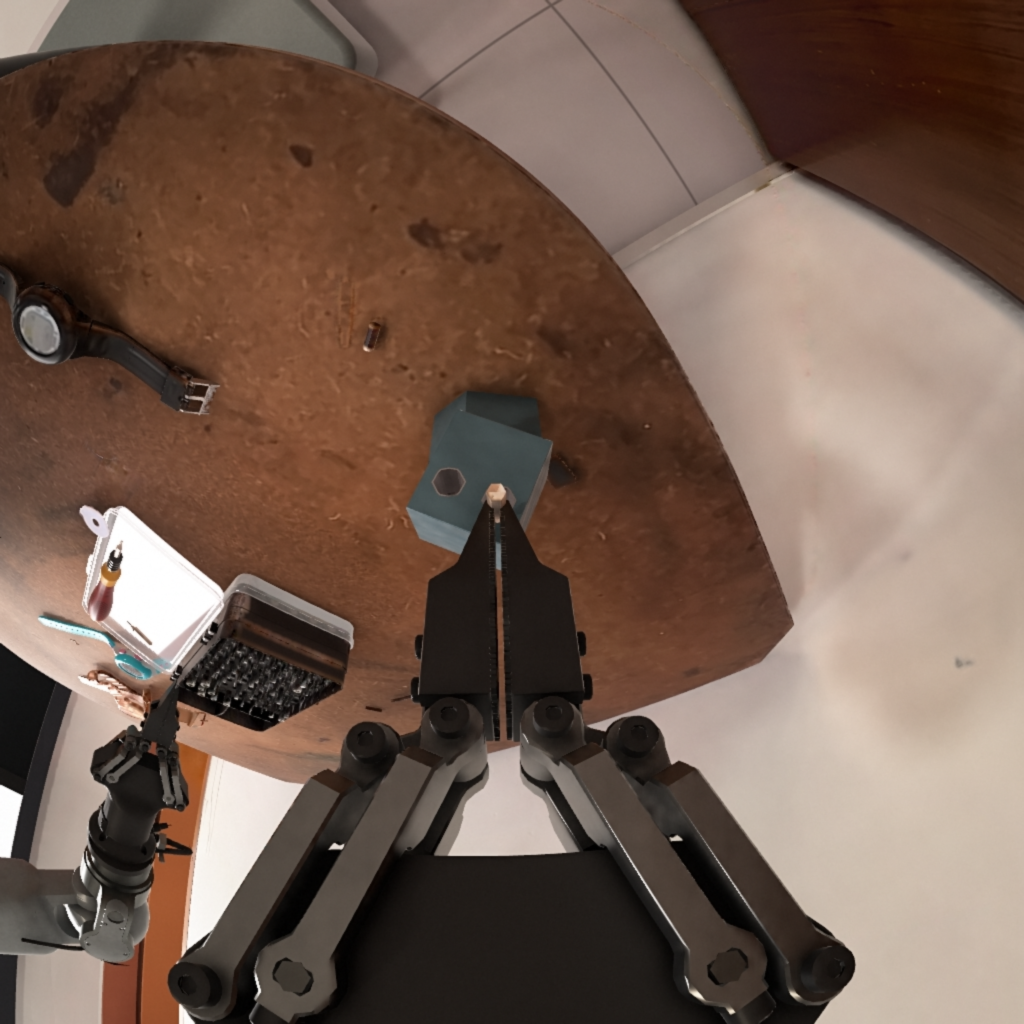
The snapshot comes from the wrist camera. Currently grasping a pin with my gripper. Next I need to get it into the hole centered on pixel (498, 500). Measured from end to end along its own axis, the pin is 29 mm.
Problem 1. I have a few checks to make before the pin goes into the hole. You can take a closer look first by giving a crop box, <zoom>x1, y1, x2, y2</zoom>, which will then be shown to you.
<zoom>400, 400, 580, 580</zoom>
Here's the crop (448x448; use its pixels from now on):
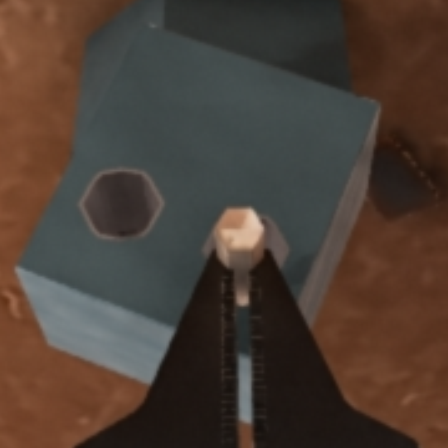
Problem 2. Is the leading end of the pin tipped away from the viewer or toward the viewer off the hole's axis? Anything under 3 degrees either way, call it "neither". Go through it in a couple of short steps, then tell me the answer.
If it were straight, the pin would be seen about 22° from end-on
It's seen about 12° from end-on
Its tail end leans 22 - 12 = 10° toward the viewer, so its leading end points away from the viewer
Answer: away
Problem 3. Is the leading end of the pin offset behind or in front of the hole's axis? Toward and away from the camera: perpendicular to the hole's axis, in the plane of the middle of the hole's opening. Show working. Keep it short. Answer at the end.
Leading end at [243, 295], hole at [245, 249]
Gap along the axis ≈ 4.6 mm
Pushed straight in, it lands at [243, 310]
Its miss has a component of 60.5 px toward the viewer
Scale that way ≈ 7.88 px/mm
Offset = 60.5 / 7.88 = 7.7 mm
Answer: in front
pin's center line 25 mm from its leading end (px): [240, 239]
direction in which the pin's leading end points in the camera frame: [-0.02, 0.22, 0.97]
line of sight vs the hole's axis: 24 degrees
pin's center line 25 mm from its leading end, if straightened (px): [239, 198]
